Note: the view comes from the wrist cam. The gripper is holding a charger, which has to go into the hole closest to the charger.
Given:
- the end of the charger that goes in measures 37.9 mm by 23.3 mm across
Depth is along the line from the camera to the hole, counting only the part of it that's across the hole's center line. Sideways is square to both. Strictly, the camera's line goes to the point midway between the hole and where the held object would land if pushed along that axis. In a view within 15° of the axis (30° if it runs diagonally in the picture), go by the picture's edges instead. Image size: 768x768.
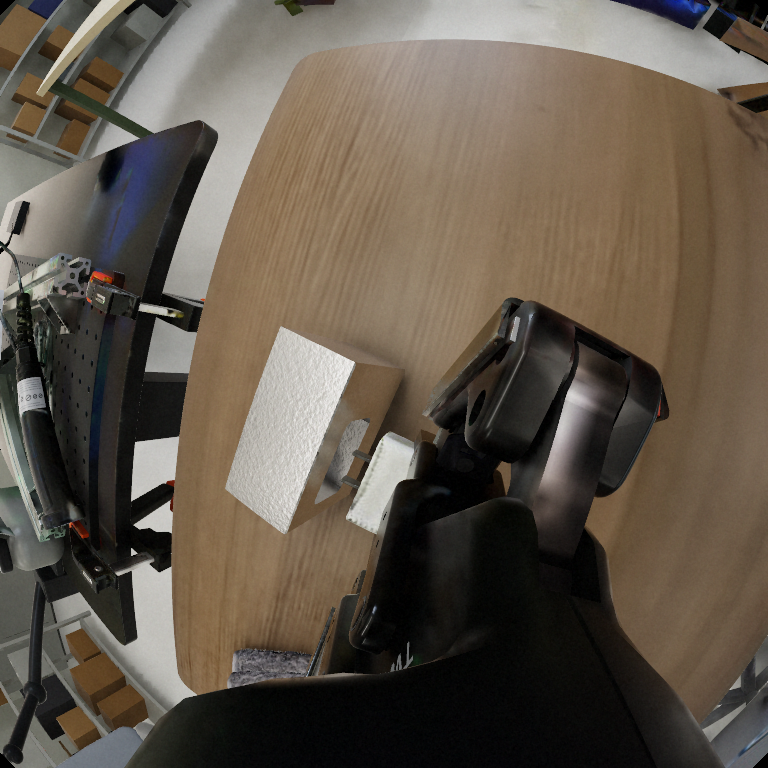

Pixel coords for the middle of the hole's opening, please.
(343, 460)
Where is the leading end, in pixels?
(348, 465)
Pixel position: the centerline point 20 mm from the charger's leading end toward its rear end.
(392, 485)
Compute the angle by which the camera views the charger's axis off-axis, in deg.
81 deg
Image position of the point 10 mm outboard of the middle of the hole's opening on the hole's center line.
(362, 471)
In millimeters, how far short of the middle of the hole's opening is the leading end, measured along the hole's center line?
6.0 mm
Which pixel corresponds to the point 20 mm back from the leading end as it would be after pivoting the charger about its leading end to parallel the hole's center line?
(389, 488)
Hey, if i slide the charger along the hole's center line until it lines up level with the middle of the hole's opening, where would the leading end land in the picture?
(336, 458)
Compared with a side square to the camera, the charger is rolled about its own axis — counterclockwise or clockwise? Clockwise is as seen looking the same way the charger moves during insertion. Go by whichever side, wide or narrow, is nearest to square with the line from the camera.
counterclockwise
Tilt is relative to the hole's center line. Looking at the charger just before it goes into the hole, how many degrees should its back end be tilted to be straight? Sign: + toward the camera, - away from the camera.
+8°
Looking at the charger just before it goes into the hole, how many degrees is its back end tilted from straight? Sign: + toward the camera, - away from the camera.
-8°
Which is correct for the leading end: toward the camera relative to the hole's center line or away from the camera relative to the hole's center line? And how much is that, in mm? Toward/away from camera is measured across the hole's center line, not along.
toward, 9.9 mm
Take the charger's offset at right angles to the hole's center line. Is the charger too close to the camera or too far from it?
Too close
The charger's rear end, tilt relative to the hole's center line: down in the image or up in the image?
up
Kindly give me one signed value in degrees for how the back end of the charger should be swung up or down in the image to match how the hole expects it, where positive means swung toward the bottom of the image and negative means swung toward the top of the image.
+4°
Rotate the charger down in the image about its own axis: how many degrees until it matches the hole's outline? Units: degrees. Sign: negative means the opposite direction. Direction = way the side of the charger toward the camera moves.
2
